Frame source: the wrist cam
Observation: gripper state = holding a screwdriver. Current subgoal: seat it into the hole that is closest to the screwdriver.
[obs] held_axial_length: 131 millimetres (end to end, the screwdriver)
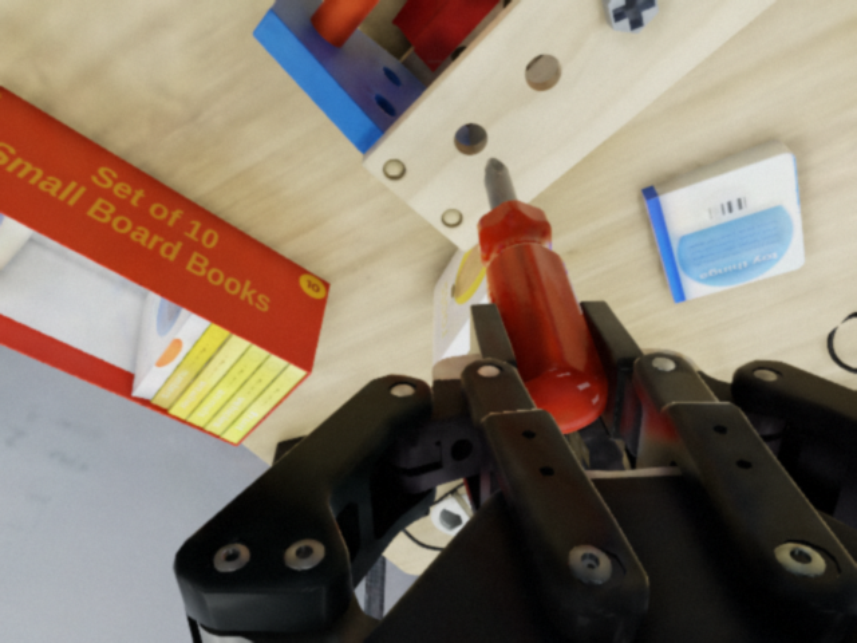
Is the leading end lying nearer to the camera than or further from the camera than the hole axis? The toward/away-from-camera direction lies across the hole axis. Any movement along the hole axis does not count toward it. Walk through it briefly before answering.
Leading end at [492, 161], hole at [471, 139]
Gap along the axis ≈ 30.0 mm
Pushed straight in, it lands at [487, 129]
Its miss has a component of 7.8 px nearer to the camera
Scale that way ≈ 2.15 px/mm
Offset = 7.8 / 2.15 = 3.6 mm
So: Nearer

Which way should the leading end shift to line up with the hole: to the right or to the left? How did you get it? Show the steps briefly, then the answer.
Leading end at [492, 161], hole at [471, 139]
Gap along the axis ≈ 30.0 mm
Pushed straight in, it lands at [487, 129]
Its miss has a component of 17.8 px to the right
Scale that way ≈ 2.29 px/mm
Offset = 17.8 / 2.29 = 7.8 mm
So: Left

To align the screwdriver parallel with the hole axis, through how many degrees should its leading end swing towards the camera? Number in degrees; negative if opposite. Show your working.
Leading end at [492, 161]
50 mm back along its center line: [510, 228]
If it were straight, that would be at [501, 231]
The difference has a component of 1.9 px nearer to the camera
At about 2.48 px/mm, that's 1.9 / 2.48 = 0.8 mm
Its rear end leans asin(0.8 / 50) = 1° that way, so its leading end points further from the camera
So: 1
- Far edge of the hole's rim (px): [472, 154]
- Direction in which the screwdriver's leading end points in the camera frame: [-0.04, -0.65, 0.76]
